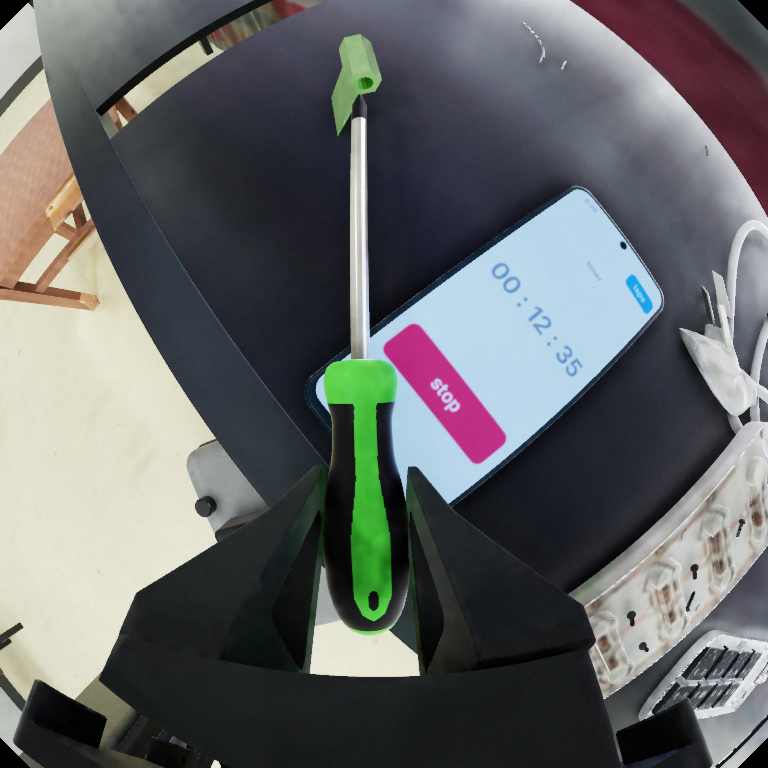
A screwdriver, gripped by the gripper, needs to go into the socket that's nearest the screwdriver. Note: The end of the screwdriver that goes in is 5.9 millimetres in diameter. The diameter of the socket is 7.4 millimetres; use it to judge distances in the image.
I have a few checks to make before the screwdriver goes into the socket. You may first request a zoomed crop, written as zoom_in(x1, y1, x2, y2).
zoom_in(290, 60, 390, 160)
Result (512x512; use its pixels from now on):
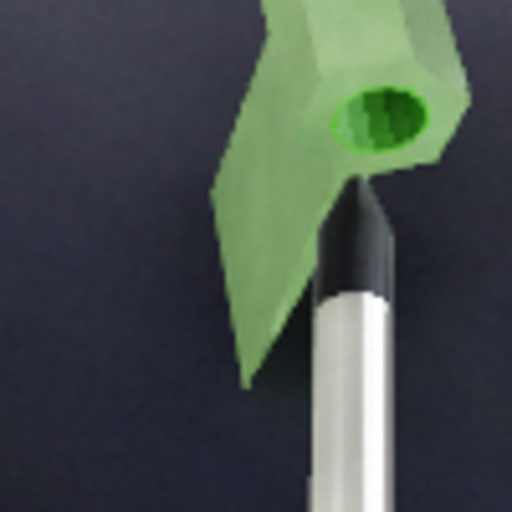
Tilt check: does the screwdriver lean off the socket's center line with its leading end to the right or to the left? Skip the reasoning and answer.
Right
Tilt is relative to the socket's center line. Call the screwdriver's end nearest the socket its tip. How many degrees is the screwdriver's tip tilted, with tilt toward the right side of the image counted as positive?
8.4°
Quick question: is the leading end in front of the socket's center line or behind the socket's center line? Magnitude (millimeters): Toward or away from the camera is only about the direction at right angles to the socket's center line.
In front, 0.6 mm
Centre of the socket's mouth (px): [381, 120]
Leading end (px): [355, 180]
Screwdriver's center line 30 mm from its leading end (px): [352, 454]
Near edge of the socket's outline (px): [374, 89]
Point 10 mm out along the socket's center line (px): [399, 196]
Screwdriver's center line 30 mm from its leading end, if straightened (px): [415, 451]
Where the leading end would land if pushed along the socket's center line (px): [342, 123]
